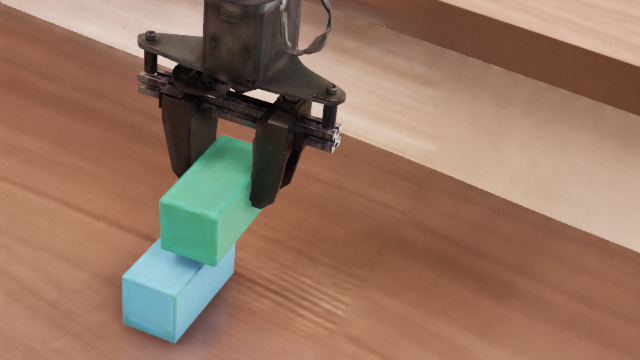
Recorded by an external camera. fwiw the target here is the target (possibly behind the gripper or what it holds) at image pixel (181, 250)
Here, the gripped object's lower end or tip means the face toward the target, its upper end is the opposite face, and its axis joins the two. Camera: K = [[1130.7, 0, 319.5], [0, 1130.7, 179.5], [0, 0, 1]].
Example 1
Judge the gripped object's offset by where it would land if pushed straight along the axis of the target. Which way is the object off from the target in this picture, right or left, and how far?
Right, 17 mm
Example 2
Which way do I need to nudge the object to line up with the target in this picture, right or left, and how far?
Left, 17 mm
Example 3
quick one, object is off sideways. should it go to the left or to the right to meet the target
to the left
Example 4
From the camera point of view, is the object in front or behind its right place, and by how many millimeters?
Behind, 12 mm
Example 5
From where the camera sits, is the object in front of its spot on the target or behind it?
behind
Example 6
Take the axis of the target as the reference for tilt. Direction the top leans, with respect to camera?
Toward the camera.
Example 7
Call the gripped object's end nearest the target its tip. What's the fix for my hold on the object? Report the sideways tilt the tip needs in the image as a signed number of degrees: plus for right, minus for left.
-1.8°
